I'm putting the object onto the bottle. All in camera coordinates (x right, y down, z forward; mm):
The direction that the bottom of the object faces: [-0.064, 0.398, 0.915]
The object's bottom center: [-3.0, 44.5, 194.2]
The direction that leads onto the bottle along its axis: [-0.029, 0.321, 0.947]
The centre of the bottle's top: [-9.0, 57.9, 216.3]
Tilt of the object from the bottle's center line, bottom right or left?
Left
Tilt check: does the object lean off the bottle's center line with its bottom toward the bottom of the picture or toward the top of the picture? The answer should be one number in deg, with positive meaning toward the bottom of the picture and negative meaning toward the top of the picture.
5
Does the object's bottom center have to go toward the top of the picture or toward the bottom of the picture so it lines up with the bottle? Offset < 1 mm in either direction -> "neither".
Down
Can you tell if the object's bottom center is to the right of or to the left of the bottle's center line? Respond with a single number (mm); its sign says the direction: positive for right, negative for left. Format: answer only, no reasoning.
5
